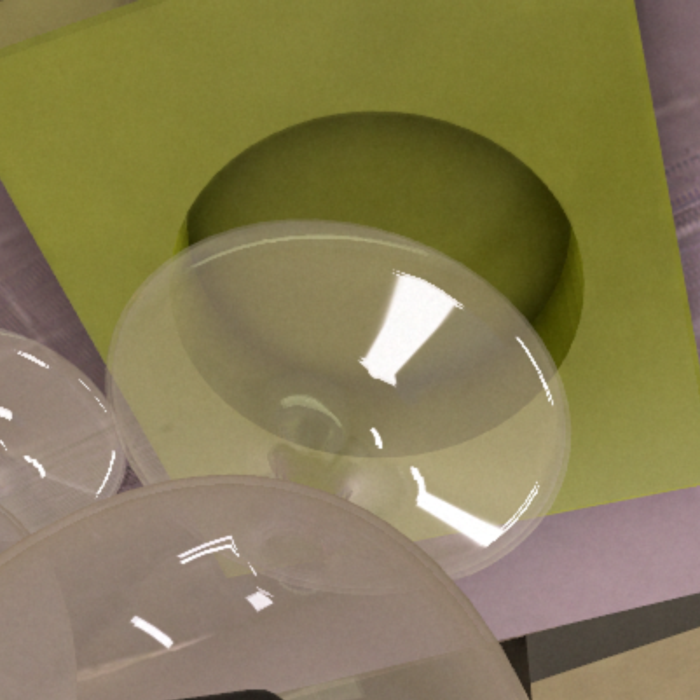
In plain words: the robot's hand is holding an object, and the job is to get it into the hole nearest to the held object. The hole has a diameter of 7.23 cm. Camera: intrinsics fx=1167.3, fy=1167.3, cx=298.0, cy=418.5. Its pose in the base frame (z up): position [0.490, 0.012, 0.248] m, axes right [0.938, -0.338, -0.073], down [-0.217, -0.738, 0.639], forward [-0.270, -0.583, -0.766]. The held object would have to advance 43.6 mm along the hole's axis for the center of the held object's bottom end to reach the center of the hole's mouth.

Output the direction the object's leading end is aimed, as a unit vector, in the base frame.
[0.12, -0.07, -0.99]
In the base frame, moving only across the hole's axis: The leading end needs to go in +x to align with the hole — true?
yes
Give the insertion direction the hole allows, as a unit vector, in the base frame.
[0.00, 0.00, -1.00]
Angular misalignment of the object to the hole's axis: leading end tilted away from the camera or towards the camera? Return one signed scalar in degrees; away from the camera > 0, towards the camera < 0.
+1
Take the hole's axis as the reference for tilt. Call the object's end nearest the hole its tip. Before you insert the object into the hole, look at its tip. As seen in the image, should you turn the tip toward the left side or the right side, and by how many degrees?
The left side, 8 degrees
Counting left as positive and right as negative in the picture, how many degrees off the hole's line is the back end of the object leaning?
8°
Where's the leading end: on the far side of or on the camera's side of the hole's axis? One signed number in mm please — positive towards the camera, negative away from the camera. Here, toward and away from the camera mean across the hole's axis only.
+8.3
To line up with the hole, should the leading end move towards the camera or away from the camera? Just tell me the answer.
away
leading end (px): (331, 425)
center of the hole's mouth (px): (373, 303)
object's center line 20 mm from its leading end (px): (302, 519)
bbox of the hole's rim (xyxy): [169, 112, 584, 457]
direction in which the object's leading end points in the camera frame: [0.21, -0.61, 0.77]
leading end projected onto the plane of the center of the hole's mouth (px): (344, 261)
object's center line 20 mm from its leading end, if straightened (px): (323, 524)
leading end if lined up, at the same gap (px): (366, 470)
